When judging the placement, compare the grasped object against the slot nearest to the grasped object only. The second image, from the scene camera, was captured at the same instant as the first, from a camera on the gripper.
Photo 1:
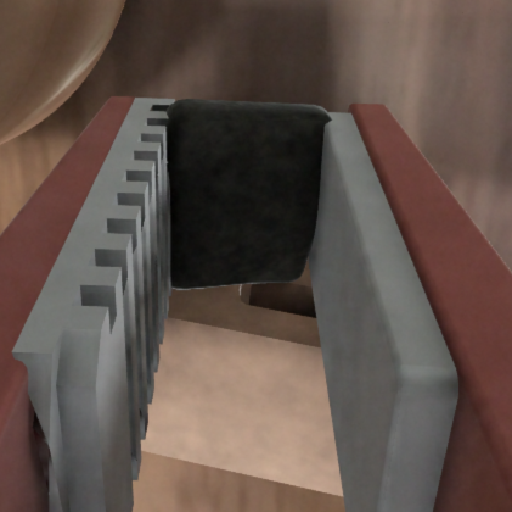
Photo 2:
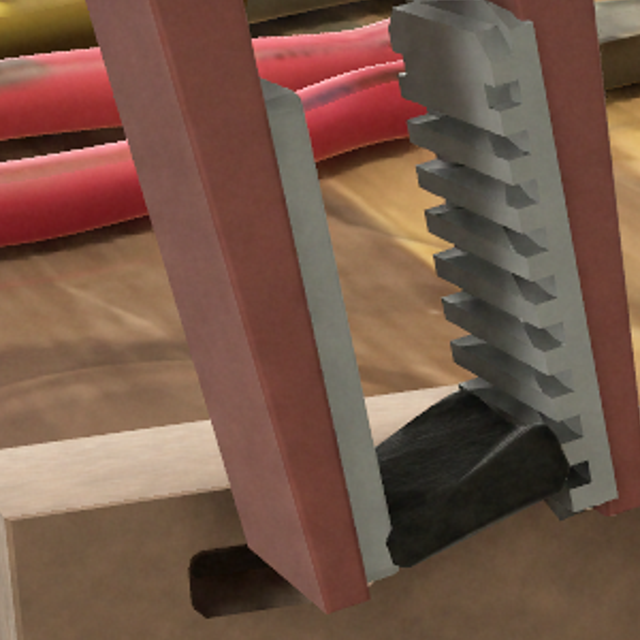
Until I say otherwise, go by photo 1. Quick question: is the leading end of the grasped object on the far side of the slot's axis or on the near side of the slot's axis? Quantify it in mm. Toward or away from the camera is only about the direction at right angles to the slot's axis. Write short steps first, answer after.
Photo 1: leading end at (233, 279), slot at (302, 299)
Photo 2: leading end at (396, 453), slot at (281, 573)
Let g be the gap along the axis, d the offset away from photo 1's camera, and s the offset to the right in photo 1
s ≈ -8.7 mm
In photo 1 it looks 0.6 mm out along the axis: 0.79 g + 0.62 d + 0.04 s = 0.6
In photo 2 it looks -14.4 mm across the axis (down is positive): 0.62 d + 0.78 s = -14.4
Solving: g = 10.8 mm, d = -12.3 mm
Answer: Near side, 12.3 mm

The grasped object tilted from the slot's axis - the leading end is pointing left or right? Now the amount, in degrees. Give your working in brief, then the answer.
Leading end at (233, 279)
20 mm back along its center line: (254, 119)
If it were straight, that would be at (252, 117)
The difference has a component of 2.8 px right
At about 10.21 px/mm, that's 2.8 / 10.21 = 0.3 mm
Its tail end leans asin(0.3 / 20) = 1° that way, so its leading end points left
Answer: Left, 1 degree

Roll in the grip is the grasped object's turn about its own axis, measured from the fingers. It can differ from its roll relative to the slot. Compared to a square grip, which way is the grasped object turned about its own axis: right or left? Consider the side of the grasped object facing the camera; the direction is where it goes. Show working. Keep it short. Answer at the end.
Across its leading end, its midline runs from (164, 281) to (300, 278)
Square in the fingers, that would run from (164, 273) to (302, 286)
So it's rolled about 11° right
Answer: Right

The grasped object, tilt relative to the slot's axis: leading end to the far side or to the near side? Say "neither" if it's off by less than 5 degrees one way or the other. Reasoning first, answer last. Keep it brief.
If it were straight, the grasped object would be seen about 52° from end-on
It's seen about 51° from end-on
Its tail end leans 52 - 51 = 1° to the near side, so its leading end points to the far side
Answer: neither

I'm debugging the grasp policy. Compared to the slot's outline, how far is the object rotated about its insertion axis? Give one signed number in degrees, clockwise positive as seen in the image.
-20°
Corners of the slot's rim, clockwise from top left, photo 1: (243, 274), (367, 297), (366, 328), (235, 302)
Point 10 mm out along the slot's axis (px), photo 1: (313, 238)
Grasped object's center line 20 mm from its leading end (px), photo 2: (470, 502)
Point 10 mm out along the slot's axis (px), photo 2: (313, 602)
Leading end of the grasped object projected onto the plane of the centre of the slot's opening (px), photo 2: (358, 428)
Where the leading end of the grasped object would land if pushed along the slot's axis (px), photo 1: (225, 350)
